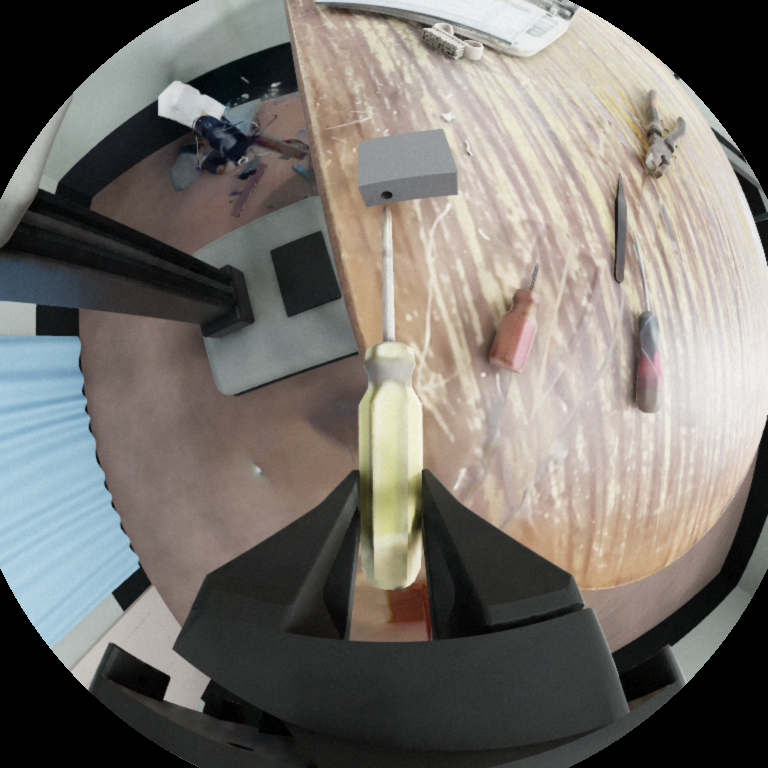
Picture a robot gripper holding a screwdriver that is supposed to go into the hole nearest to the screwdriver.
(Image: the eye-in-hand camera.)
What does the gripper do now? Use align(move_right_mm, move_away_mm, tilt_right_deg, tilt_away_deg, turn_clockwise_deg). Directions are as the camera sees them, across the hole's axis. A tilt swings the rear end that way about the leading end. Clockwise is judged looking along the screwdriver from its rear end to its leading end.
align(0.7, -1.6, 2, -4, 0)
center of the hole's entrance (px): (386, 195)
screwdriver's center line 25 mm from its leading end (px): (386, 248)
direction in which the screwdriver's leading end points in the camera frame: [-0.01, -0.99, 0.12]
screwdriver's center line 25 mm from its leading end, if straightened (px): (388, 245)
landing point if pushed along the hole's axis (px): (385, 197)
